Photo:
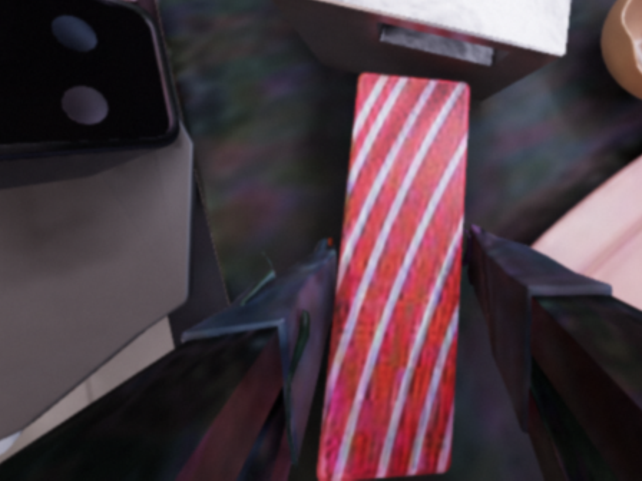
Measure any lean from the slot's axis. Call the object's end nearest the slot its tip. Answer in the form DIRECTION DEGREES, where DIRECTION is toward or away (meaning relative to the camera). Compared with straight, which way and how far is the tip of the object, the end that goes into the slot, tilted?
toward 5

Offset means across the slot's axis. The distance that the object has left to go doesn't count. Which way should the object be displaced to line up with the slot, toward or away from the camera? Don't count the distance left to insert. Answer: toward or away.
toward

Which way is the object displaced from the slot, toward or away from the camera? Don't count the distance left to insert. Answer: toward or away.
away

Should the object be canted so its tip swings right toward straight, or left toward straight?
Right

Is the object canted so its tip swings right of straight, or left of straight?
Left

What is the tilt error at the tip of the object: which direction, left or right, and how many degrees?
Left, 8°

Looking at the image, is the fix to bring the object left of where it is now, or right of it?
The fix is to bring it right.

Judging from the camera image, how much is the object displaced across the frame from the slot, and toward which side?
4 mm toward the left

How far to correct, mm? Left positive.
-4 mm
